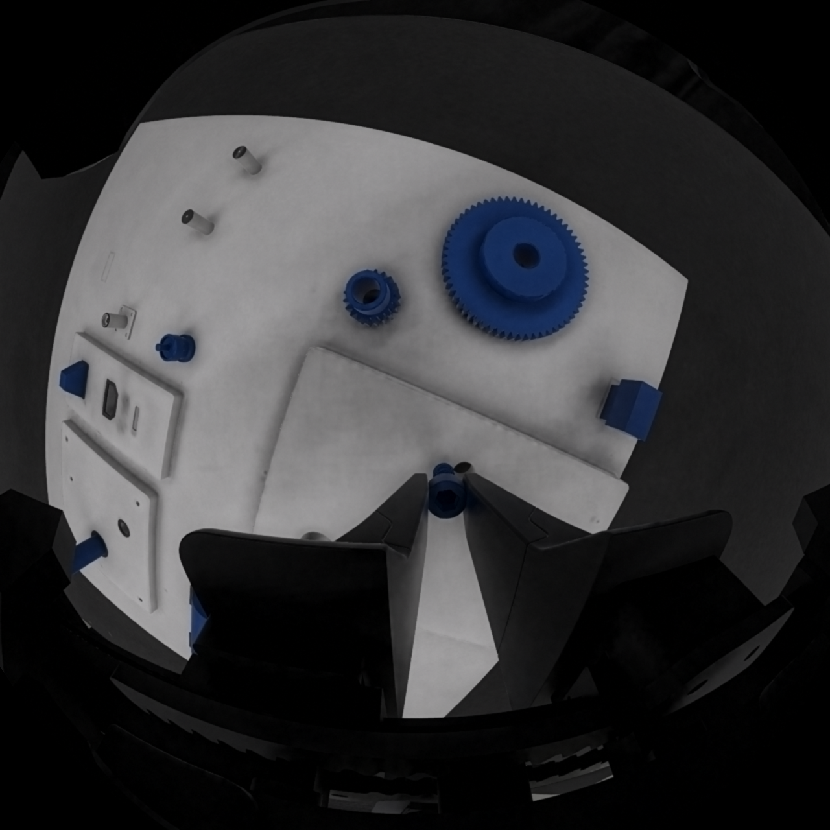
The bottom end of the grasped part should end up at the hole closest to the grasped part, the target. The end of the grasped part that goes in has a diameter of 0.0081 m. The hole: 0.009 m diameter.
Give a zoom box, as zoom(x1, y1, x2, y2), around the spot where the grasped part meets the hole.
zoom(390, 420, 500, 530)
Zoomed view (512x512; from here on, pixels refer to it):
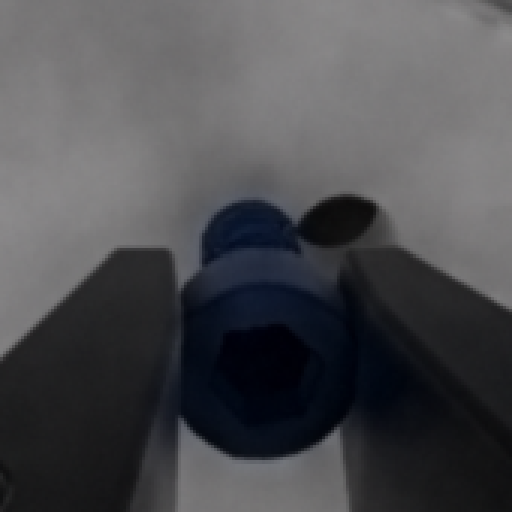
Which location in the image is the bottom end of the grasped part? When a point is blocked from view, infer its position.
(249, 245)
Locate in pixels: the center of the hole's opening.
(345, 247)
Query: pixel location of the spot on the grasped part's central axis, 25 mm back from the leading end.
(263, 357)
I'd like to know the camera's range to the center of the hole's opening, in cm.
13.2 cm
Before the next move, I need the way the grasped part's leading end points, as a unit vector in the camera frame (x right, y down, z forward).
[0.04, -0.13, 0.99]
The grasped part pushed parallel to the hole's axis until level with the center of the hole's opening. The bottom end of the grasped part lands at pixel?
(248, 235)
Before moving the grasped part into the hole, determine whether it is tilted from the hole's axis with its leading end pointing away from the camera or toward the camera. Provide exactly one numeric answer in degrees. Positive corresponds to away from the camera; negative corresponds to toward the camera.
0
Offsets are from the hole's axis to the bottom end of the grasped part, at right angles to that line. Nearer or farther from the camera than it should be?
nearer
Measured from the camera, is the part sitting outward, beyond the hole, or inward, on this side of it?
Inward
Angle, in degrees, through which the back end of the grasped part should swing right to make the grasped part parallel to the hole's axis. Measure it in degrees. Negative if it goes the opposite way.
0
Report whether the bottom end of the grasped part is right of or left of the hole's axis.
Left
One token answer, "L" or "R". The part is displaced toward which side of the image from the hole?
L
